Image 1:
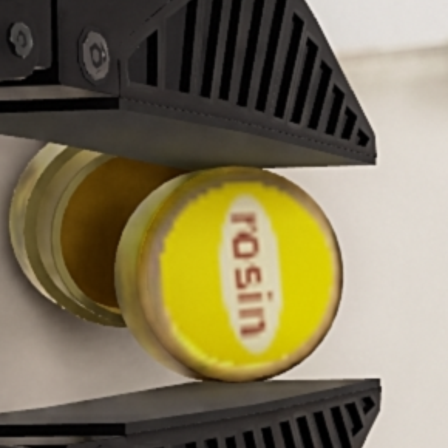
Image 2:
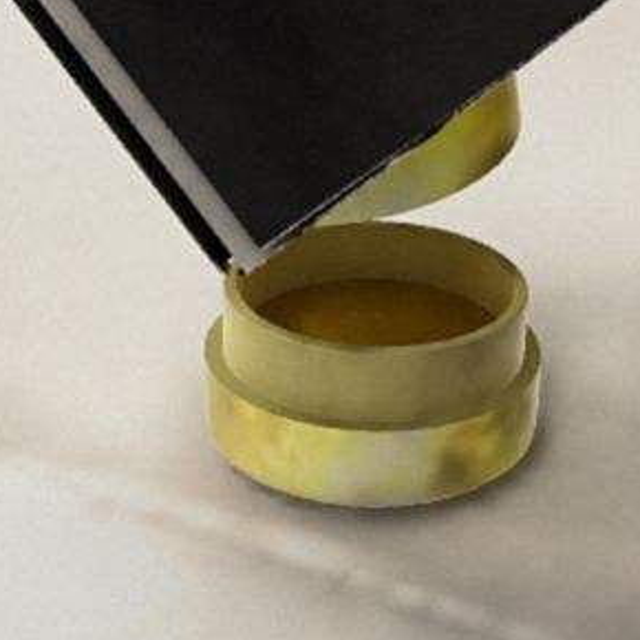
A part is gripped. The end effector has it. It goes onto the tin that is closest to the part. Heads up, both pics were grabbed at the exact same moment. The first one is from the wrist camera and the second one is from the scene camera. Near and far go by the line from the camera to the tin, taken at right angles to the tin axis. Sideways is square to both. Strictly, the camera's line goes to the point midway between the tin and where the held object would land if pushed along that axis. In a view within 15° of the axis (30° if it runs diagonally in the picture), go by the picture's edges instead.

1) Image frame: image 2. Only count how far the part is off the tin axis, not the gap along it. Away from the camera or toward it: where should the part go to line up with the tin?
Toward it
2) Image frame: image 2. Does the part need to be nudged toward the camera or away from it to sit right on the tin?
Toward it
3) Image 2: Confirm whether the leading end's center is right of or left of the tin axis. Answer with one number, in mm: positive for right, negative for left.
-2.4
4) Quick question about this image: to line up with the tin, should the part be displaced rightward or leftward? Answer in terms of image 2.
It should be displaced rightward.
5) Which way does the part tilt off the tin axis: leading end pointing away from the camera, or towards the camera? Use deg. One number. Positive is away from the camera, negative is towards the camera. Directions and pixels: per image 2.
+7
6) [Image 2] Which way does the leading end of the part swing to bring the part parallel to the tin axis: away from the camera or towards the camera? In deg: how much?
Towards, 7°
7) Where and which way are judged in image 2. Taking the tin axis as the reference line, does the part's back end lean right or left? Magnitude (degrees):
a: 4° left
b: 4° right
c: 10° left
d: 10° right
c
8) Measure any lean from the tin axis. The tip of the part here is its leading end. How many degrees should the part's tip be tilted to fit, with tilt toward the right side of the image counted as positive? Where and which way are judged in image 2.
-10°
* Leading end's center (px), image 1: (222, 275)
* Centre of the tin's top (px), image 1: (151, 234)
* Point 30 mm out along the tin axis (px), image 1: (237, 274)
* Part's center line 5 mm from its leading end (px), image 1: (239, 274)
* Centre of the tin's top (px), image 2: (376, 280)
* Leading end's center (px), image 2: (354, 137)
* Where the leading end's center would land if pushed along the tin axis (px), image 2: (350, 247)
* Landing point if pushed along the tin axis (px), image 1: (192, 261)
